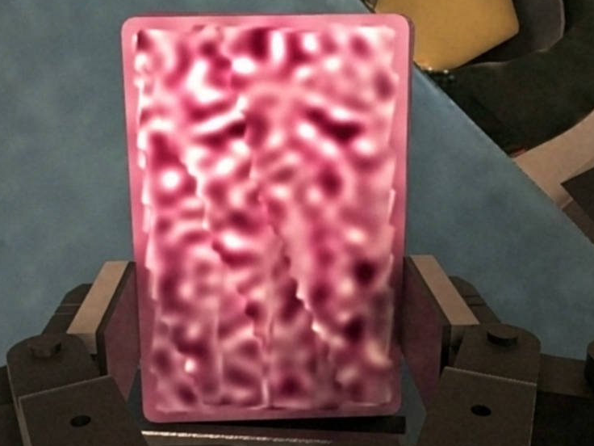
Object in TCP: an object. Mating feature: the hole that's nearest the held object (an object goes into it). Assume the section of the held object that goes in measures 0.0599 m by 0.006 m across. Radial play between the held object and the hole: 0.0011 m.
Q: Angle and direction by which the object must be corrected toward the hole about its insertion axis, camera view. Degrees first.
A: 8° clockwise
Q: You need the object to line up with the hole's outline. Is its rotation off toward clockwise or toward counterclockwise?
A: It's off toward counterclockwise.
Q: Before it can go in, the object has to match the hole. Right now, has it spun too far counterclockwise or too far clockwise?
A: counterclockwise
